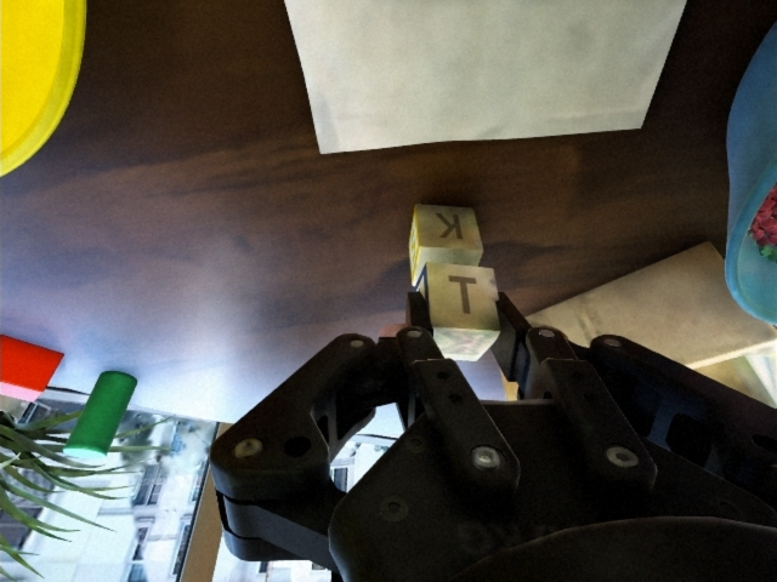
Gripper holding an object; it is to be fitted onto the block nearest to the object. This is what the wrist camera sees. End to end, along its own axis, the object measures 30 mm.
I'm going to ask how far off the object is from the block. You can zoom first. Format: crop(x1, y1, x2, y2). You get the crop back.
crop(380, 220, 550, 390)
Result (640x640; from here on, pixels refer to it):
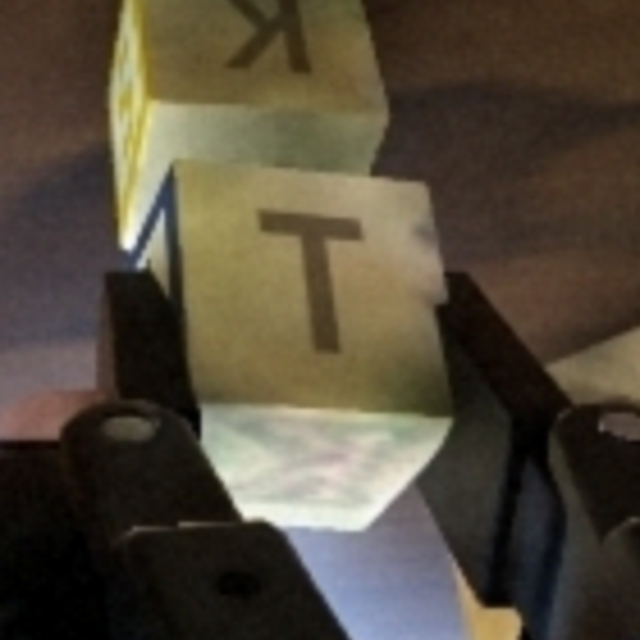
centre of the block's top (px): (249, 188)
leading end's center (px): (260, 239)
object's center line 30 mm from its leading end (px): (285, 468)
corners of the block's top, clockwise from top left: (148, 100), (395, 112), (336, 266), (118, 257)
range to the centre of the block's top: 18.8 cm
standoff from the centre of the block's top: 10.4 mm
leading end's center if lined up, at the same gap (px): (257, 253)
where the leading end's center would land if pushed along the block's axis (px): (252, 175)

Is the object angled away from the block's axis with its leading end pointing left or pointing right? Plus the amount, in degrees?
right, 1.1°

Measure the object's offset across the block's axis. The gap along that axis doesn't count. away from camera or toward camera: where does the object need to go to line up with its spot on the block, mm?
away from camera, 2.4 mm

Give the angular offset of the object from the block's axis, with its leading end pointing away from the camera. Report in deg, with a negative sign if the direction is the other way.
-5.4

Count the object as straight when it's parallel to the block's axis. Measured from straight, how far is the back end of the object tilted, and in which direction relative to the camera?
5.4°, away from the camera

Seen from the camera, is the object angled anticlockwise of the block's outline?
No

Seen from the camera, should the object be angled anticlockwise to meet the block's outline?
Yes
